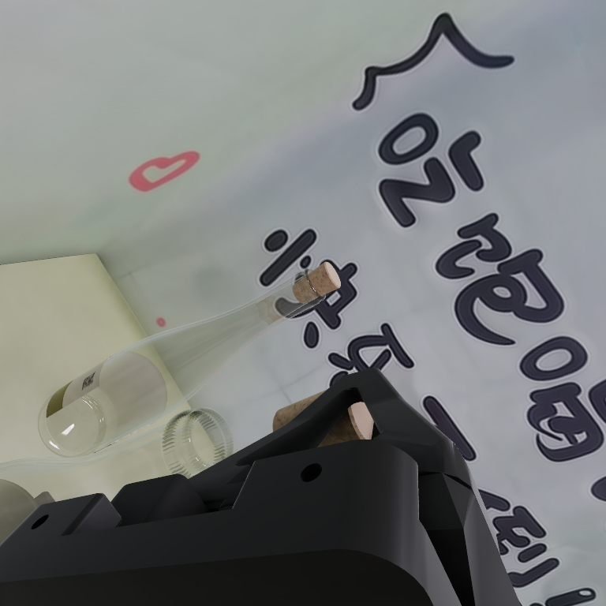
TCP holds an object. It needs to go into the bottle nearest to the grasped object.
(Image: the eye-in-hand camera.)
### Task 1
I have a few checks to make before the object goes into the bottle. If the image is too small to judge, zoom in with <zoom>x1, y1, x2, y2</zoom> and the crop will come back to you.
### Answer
<zoom>140, 350, 380, 590</zoom>
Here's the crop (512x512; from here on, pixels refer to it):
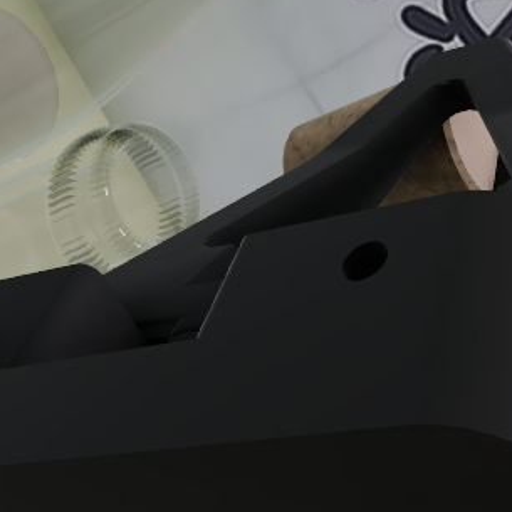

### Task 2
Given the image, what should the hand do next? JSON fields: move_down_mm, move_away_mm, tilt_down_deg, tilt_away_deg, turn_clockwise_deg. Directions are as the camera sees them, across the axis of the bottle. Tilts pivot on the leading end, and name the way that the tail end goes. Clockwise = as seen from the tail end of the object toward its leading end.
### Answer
{"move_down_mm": -8.8, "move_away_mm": 1.4, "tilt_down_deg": -7, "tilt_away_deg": 1, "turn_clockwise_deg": 0}
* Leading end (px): (307, 172)
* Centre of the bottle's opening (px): (156, 187)
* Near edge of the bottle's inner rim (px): (119, 203)
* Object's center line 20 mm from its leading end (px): (404, 147)
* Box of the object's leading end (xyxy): [279, 125, 332, 222]
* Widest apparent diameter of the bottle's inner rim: 115 px
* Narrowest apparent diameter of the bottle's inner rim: 75 px
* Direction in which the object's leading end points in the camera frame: [-0.85, 0.35, 0.40]
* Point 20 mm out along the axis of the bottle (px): (234, 152)
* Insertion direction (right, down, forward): [-0.82, 0.46, 0.35]
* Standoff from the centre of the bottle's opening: 33.9 mm
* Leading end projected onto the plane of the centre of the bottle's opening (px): (167, 233)
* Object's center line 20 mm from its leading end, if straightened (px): (400, 132)
